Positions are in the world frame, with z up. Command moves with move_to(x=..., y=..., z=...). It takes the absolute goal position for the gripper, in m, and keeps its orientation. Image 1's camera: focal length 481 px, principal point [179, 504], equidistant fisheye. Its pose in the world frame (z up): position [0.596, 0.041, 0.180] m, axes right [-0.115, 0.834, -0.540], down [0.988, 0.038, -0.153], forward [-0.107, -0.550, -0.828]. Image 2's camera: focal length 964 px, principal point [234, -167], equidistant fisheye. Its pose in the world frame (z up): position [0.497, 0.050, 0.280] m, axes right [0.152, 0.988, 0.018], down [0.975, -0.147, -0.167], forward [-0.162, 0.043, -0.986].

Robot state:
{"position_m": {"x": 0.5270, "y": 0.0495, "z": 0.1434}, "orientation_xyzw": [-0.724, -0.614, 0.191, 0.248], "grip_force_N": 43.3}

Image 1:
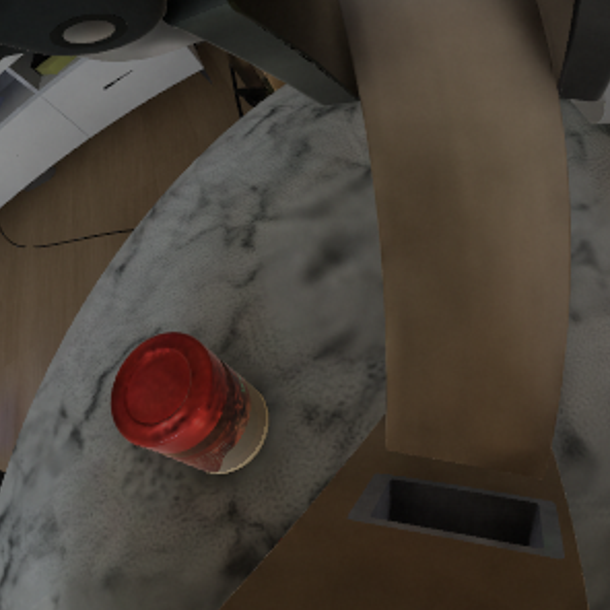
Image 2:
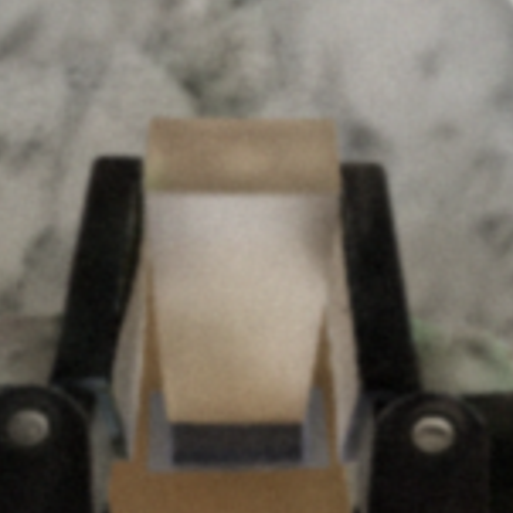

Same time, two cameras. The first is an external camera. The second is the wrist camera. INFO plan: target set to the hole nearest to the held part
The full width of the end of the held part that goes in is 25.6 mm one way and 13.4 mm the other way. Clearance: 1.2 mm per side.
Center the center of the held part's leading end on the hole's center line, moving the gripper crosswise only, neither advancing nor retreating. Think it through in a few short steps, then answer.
Now at {"x": 0.5270, "y": 0.0495, "z": 0.1434}
Move by {"x": 0.0015, "y": -0.0001, "z": 0.0023}
x: 0.5270 + 0.0015 = 0.5285
y: 0.0495 - 0.0001 = 0.0494
z: 0.1434 + 0.0023 = 0.1457
Final answer: move_to(x=0.5285, y=0.0494, z=0.1457)
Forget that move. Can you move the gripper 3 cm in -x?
move_to(x=0.4970, y=0.0495, z=0.1434)
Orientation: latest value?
[-0.724, -0.614, 0.191, 0.248]
